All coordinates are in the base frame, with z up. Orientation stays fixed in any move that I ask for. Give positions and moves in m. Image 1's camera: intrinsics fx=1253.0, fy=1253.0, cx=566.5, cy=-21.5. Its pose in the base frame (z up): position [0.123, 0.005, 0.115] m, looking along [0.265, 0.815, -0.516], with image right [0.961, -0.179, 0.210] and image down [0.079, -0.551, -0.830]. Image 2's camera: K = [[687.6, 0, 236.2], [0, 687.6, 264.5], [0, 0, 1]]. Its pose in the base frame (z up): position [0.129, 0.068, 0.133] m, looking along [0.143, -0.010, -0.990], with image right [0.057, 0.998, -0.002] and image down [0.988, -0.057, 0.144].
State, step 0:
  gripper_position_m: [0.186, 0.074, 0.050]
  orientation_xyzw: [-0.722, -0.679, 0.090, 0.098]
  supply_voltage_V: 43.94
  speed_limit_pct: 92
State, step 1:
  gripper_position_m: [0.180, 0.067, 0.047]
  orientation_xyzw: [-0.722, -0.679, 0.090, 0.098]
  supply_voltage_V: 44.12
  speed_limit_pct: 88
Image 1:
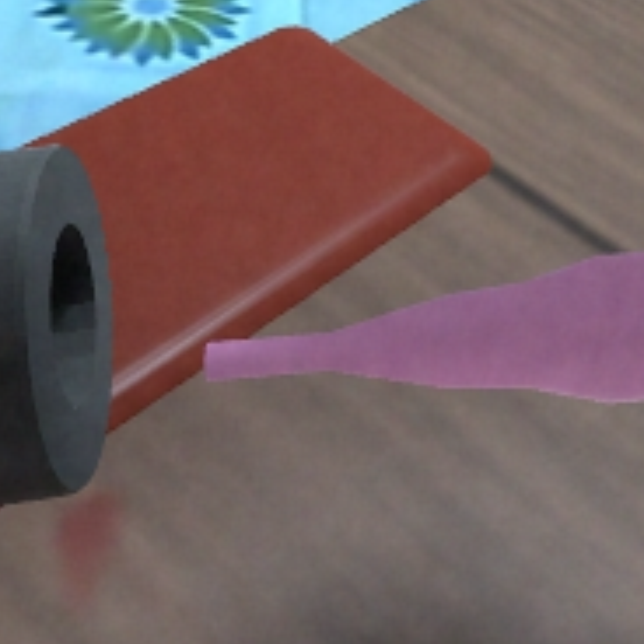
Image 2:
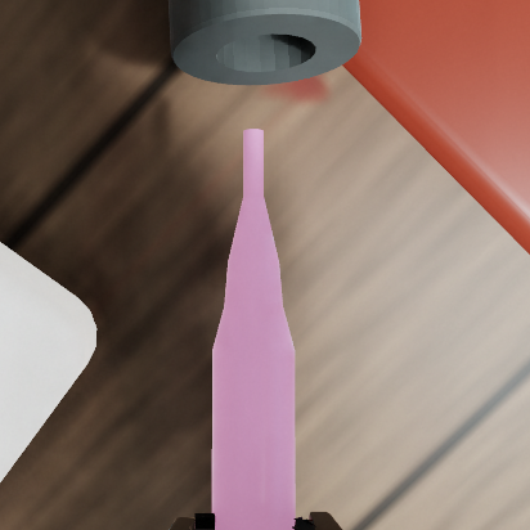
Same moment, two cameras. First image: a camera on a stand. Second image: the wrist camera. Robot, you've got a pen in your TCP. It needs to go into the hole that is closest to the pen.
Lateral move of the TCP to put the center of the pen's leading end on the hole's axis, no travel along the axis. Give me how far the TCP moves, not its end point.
[-0.001, 0.002, 0.005]
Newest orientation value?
[-0.722, -0.679, 0.090, 0.098]
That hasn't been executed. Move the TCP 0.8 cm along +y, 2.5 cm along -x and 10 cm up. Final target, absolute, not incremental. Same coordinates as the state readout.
[0.155, 0.075, 0.147]
